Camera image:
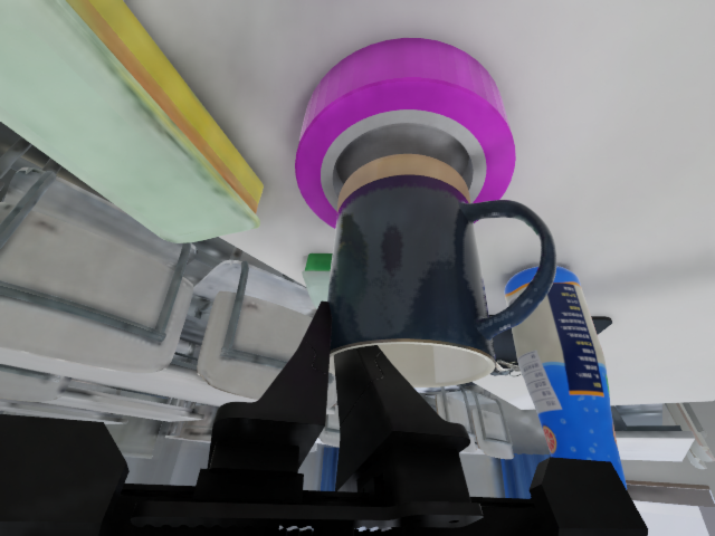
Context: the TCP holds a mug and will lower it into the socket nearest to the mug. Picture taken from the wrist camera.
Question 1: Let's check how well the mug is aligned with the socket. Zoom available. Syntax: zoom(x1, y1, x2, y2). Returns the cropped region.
zoom(260, 40, 660, 440)
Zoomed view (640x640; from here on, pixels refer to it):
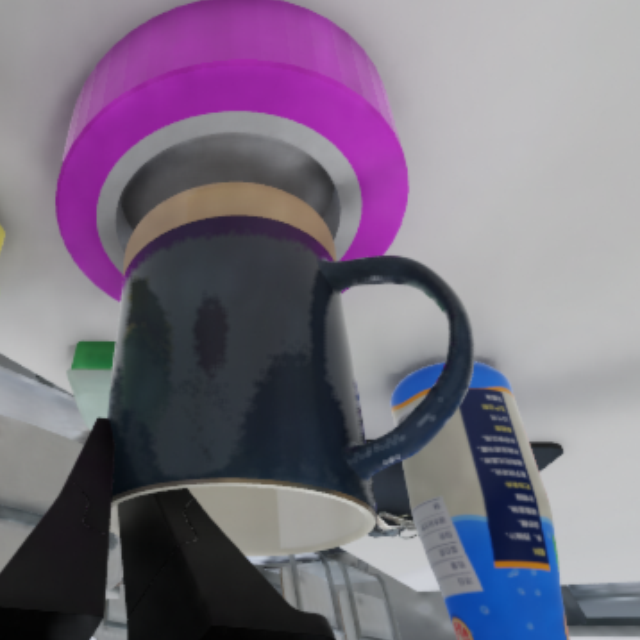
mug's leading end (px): (227, 257)
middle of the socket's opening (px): (225, 230)
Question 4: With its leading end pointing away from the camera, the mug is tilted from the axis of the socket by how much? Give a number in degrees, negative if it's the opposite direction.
-1
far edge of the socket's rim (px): (226, 299)
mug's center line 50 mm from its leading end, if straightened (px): (229, 368)
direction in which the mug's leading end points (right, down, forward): [0.05, -0.86, 0.51]
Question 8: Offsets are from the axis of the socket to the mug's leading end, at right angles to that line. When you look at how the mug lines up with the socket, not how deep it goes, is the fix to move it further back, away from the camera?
No
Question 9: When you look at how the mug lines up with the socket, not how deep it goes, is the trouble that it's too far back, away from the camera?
Yes
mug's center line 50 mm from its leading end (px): (229, 369)
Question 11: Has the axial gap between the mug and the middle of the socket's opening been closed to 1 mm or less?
no
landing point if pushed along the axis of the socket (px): (226, 247)
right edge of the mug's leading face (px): (326, 252)
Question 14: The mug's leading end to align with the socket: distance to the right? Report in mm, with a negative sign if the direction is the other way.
0
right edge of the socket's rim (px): (339, 224)
